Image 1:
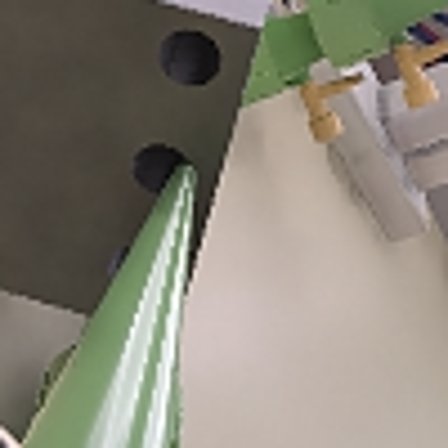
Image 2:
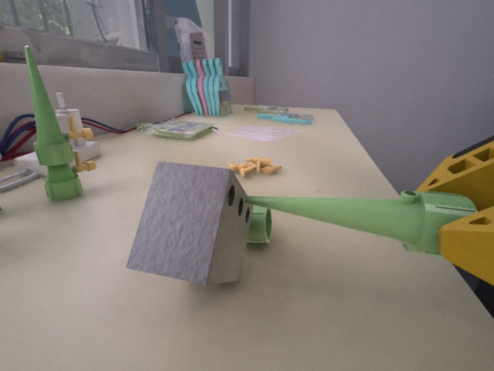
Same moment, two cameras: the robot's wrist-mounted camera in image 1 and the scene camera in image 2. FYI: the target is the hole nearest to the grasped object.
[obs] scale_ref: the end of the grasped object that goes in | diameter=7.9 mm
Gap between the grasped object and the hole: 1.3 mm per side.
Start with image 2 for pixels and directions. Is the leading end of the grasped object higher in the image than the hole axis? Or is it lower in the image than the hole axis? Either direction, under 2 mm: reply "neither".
Higher
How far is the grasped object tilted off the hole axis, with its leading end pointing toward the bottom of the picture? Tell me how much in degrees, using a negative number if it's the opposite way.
0
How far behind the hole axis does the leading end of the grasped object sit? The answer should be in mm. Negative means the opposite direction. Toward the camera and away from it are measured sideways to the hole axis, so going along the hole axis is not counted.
-1.2
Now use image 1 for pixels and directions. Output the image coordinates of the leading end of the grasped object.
x=185, y=171
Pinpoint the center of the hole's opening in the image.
x=161, y=170
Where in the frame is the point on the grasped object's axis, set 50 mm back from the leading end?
x=126, y=359
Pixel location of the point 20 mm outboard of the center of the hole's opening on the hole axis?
x=139, y=235
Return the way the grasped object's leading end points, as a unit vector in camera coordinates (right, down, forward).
[0.20, -0.40, 0.89]
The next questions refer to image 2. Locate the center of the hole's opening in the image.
x=240, y=206
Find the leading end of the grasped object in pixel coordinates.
x=243, y=199
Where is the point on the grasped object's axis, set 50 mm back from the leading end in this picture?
x=338, y=211
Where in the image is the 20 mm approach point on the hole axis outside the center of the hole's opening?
x=276, y=211
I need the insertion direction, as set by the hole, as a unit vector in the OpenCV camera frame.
[-0.97, -0.12, 0.22]
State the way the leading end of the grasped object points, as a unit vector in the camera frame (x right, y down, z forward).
[-0.97, -0.12, 0.22]
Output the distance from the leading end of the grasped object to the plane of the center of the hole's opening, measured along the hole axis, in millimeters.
1.4 mm
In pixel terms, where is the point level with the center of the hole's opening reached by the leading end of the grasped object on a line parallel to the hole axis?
x=241, y=198
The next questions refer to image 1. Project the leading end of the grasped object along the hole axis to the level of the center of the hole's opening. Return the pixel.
x=186, y=166
